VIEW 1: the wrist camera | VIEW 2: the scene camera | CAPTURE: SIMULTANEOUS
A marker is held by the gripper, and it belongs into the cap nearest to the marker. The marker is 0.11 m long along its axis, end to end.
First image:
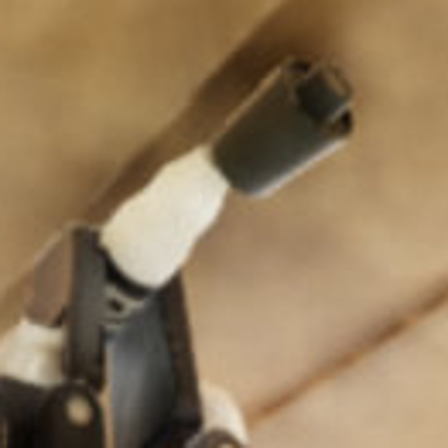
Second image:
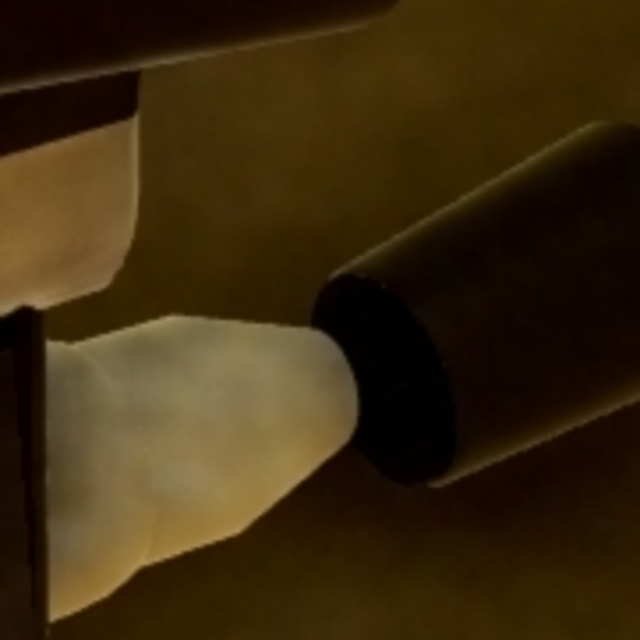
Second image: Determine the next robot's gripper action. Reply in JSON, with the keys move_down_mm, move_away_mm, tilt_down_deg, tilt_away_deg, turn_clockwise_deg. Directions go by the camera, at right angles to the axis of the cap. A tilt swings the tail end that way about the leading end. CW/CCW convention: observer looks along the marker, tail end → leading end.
{"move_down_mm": 1.4, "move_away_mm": -3.5, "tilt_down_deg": 7, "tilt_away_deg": 6, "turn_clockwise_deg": 0}
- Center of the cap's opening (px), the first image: (240, 163)
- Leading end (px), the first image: (218, 160)
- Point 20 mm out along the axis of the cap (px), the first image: (180, 213)
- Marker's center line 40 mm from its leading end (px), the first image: (108, 283)
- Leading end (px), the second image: (318, 389)
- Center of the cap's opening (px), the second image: (385, 380)
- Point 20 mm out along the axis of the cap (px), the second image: (136, 506)
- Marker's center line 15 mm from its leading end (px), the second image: (133, 447)
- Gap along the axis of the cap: 3 mm
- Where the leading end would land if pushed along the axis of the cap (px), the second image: (351, 373)
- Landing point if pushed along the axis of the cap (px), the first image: (226, 152)
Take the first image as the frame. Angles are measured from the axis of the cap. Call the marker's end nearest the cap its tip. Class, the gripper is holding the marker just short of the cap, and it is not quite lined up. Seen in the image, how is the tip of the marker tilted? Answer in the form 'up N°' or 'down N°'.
up 7°
